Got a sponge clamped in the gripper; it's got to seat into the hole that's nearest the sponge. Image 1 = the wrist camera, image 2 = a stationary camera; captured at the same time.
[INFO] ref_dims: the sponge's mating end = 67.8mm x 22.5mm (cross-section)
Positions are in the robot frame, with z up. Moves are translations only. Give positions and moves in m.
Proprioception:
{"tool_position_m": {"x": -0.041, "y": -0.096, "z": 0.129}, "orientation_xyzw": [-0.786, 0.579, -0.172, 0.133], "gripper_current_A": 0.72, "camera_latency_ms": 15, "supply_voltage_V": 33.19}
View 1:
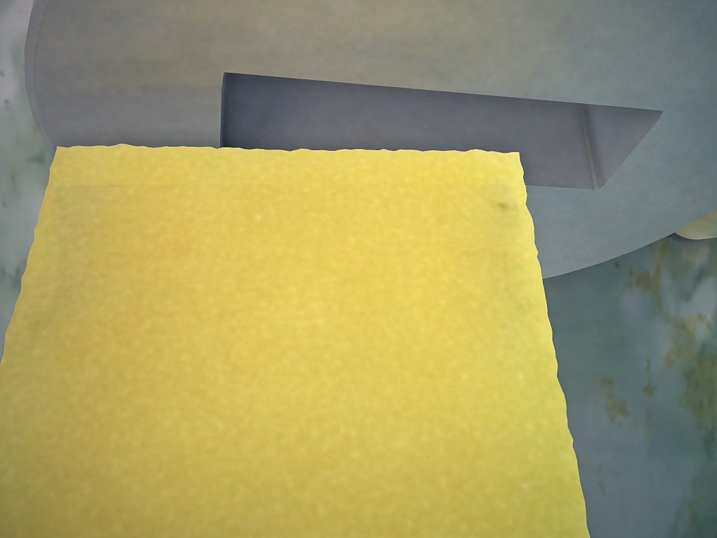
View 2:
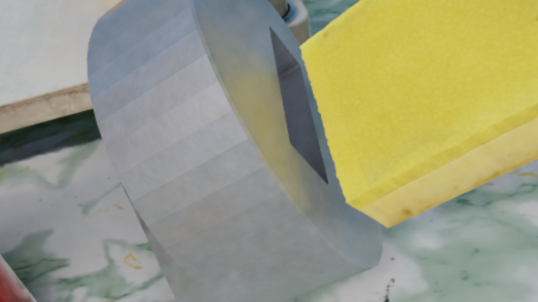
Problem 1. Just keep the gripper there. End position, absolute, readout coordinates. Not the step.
{"x": -0.041, "y": -0.096, "z": 0.129}
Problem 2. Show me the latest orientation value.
[-0.786, 0.579, -0.172, 0.133]
